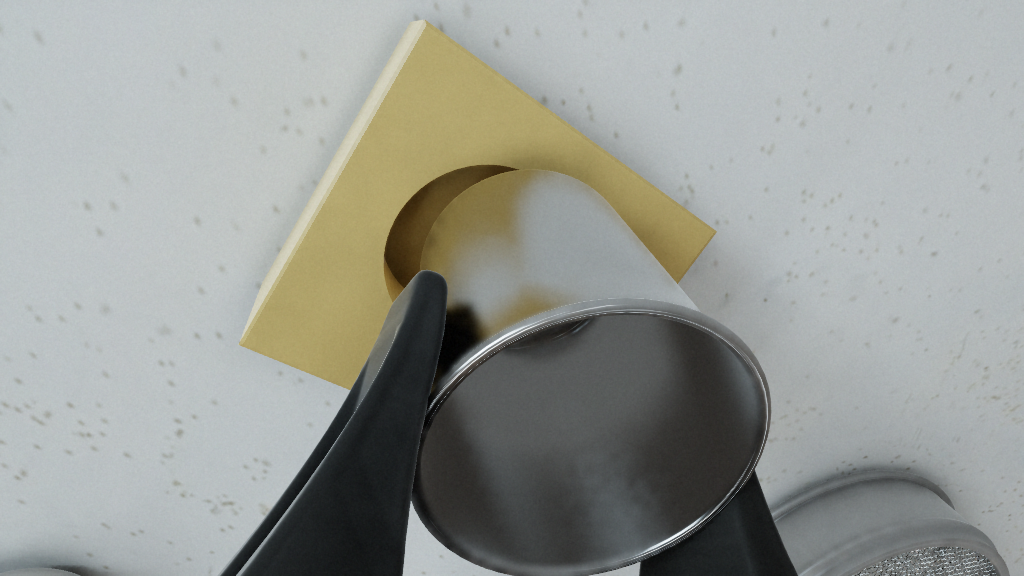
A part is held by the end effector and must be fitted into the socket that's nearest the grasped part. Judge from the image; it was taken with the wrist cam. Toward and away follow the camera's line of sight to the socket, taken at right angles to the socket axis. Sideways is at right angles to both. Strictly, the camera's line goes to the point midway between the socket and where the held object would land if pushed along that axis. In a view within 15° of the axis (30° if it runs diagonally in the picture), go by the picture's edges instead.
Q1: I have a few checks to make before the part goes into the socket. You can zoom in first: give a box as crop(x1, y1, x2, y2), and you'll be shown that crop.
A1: crop(270, 0, 780, 510)
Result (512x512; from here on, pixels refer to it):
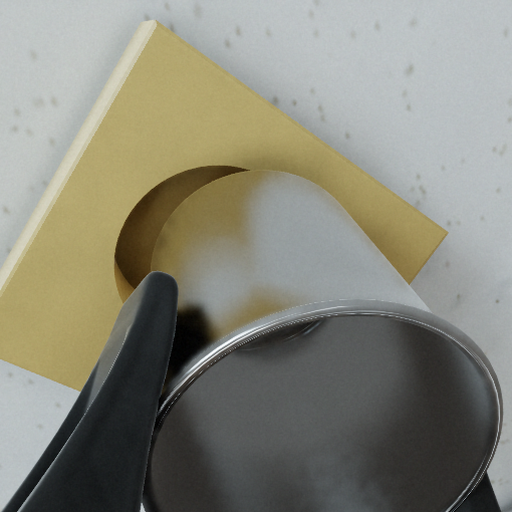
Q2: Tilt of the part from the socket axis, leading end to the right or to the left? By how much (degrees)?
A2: Right, 7°
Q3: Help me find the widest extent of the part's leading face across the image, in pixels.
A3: 200 px
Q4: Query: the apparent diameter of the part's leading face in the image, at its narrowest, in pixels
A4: 175 px
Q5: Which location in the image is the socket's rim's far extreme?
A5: (260, 336)
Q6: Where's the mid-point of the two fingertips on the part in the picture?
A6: (300, 354)
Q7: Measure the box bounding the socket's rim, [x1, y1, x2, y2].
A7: [114, 165, 309, 351]
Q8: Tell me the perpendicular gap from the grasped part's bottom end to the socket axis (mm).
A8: 10.2 mm
